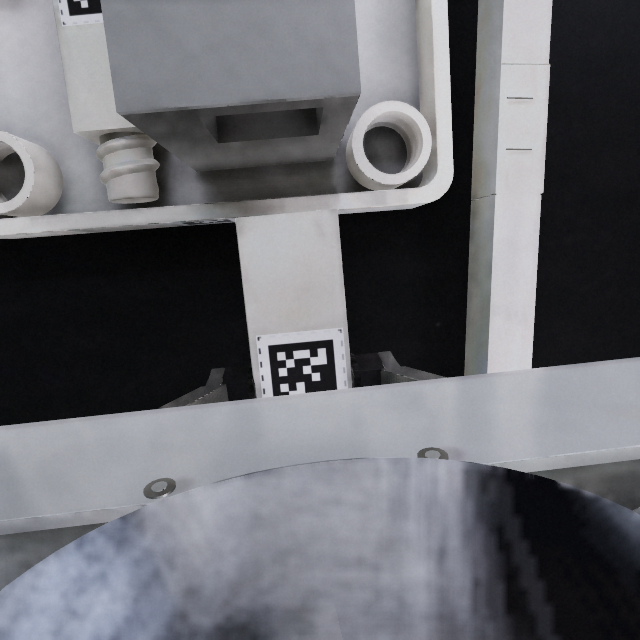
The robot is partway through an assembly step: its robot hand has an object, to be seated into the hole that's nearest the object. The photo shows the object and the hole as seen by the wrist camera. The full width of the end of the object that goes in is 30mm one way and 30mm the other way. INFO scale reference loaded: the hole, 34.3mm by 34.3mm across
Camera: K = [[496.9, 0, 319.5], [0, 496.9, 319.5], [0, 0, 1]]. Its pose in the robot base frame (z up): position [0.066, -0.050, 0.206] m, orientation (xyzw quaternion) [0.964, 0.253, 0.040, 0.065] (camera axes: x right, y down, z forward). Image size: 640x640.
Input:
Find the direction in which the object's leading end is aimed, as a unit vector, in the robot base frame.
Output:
[-0.57, 0.82, -0.02]
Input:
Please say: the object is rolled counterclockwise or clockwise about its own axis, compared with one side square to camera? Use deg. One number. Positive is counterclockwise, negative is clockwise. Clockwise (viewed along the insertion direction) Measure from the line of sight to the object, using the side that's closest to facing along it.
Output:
1
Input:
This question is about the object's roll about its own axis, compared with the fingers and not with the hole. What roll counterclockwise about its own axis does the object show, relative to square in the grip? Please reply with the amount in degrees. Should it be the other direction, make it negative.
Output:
1
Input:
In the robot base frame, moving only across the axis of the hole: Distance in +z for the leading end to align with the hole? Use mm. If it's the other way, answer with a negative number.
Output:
1.9
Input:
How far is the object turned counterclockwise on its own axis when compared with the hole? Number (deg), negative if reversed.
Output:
0
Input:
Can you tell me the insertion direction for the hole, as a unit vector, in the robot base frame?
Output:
[-0.57, 0.82, 0.00]
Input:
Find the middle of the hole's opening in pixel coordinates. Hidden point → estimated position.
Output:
(265, 127)
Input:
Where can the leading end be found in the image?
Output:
(287, 217)
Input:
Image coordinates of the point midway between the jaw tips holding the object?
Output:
(303, 380)
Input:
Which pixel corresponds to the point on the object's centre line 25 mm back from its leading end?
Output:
(295, 294)
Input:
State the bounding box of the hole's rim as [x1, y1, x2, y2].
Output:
[198, 107, 323, 143]
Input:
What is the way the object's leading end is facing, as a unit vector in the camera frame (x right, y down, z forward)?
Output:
[-0.09, -0.99, -0.13]
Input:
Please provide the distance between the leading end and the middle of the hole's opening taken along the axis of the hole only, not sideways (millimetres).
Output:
27.5
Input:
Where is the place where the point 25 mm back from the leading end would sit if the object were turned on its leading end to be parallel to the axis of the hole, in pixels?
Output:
(295, 294)
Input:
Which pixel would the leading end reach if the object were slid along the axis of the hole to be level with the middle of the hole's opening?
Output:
(278, 127)
